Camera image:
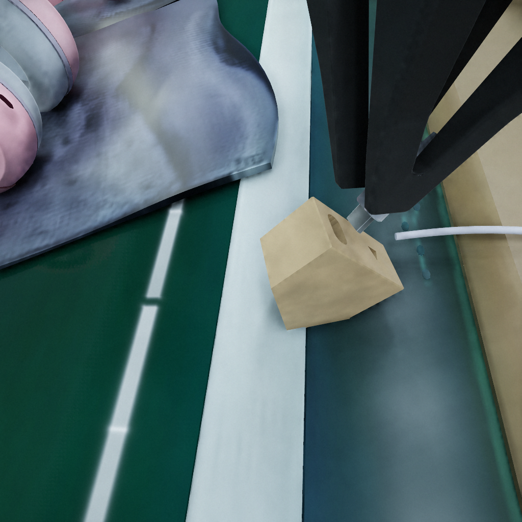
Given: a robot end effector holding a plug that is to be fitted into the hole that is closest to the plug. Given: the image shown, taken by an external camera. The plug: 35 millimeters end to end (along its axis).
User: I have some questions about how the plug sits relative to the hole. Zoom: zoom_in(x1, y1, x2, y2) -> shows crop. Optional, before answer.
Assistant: zoom_in(310, 200, 410, 300)
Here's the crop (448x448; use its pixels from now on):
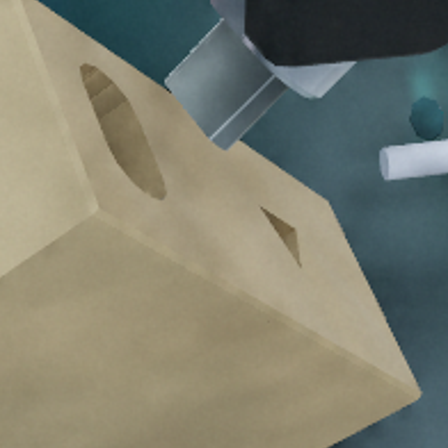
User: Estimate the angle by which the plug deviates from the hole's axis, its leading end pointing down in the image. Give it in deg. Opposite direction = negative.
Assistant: 12
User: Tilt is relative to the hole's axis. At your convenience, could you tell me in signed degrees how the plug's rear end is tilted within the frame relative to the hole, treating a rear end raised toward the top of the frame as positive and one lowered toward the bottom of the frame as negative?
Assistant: +12°
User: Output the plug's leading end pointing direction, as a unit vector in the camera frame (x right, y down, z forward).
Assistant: [-0.58, 0.69, 0.43]
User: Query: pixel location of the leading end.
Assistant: [195, 115]
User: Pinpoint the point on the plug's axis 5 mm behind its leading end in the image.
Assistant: [244, 63]
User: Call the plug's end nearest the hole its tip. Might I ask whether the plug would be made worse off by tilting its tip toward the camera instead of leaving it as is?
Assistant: Yes
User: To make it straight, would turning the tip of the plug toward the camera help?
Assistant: No
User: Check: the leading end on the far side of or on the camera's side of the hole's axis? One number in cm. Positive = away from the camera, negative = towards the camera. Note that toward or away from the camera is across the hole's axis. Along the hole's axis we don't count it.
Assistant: -0.23
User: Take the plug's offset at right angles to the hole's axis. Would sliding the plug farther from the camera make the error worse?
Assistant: No
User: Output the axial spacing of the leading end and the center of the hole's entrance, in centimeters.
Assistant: 0.57 cm
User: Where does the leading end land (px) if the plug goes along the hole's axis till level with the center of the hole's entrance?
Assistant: [131, 158]
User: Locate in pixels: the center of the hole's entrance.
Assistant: [123, 130]
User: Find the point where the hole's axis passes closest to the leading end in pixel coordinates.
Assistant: [185, 86]
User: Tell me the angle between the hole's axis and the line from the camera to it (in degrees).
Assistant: 72°
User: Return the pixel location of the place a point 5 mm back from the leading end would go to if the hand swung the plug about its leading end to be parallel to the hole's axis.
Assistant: [253, 75]
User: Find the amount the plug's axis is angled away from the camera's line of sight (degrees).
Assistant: 79°
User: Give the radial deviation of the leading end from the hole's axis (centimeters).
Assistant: 0.31 cm
